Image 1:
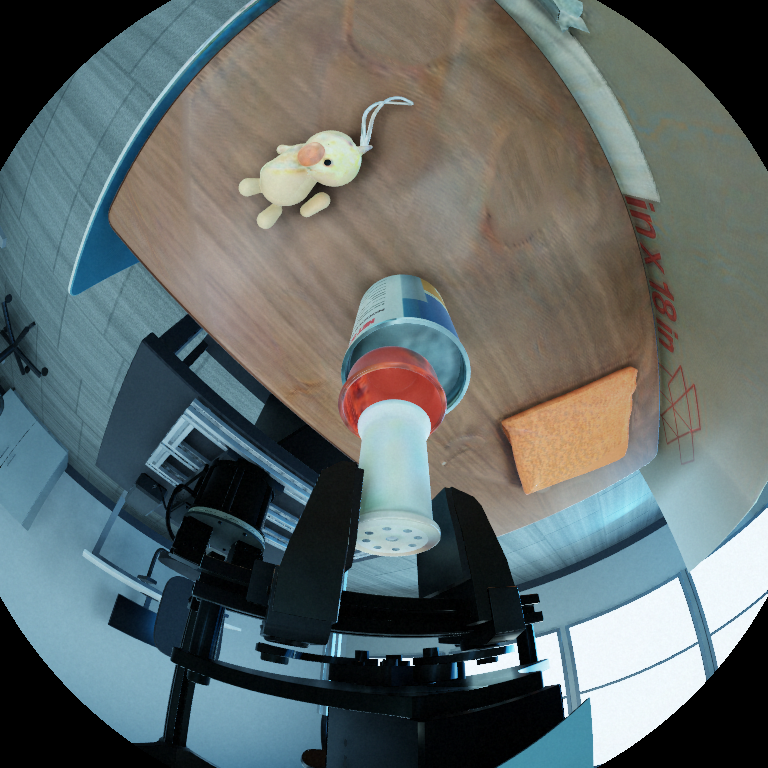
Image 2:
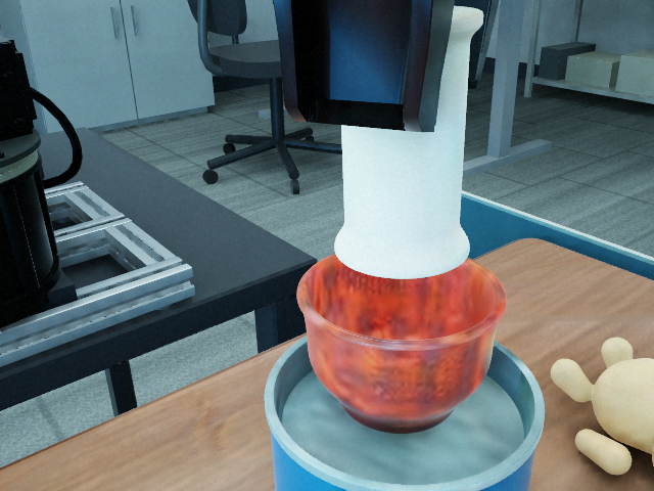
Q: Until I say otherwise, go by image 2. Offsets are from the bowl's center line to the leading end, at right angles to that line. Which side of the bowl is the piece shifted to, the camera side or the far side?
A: The camera side, 0.8 mm.
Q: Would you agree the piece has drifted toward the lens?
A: Yes
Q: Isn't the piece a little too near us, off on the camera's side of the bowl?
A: Yes
